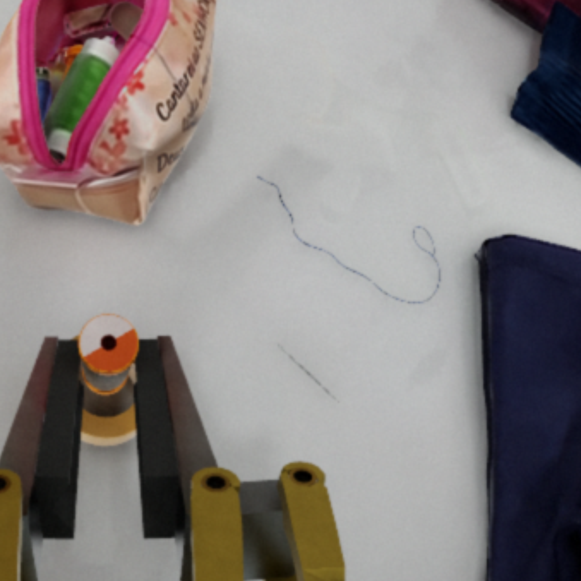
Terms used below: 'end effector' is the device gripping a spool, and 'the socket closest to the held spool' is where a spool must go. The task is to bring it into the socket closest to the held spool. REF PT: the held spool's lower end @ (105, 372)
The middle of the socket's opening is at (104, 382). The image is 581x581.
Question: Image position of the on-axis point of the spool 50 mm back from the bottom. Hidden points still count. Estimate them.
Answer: (108, 348)
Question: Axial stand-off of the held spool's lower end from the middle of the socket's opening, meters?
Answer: Hard to tell when looking along the axis: probably 0.0010 to 0.0250 m. A look from the side would settle it.
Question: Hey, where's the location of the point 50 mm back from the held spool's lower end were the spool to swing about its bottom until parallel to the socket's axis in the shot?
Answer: (110, 328)
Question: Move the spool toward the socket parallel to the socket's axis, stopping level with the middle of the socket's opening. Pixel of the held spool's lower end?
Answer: (105, 375)
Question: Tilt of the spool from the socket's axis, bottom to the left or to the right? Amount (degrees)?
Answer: 0°
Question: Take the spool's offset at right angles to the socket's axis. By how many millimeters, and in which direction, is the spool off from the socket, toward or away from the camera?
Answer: 2.7 mm away from the camera
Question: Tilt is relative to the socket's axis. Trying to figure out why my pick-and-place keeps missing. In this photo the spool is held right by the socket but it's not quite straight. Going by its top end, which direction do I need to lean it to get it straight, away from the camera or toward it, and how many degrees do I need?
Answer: Away from the camera, 7°
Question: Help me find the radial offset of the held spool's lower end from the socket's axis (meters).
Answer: 0.0027 m
